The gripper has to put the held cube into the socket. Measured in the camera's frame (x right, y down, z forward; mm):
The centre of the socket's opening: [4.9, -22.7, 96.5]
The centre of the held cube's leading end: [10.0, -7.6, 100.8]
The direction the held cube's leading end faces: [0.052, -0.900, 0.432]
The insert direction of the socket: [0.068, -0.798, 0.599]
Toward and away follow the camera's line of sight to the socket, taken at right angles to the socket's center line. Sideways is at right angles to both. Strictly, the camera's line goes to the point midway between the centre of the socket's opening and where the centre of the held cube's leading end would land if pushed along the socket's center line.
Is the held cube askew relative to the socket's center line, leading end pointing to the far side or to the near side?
Near side
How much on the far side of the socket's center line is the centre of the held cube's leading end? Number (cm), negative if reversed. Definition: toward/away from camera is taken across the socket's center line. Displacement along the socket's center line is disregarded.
+1.27
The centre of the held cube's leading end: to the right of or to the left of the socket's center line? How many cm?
Right, 0.52 cm
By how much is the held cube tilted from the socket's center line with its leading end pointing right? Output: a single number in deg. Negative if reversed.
-0.4
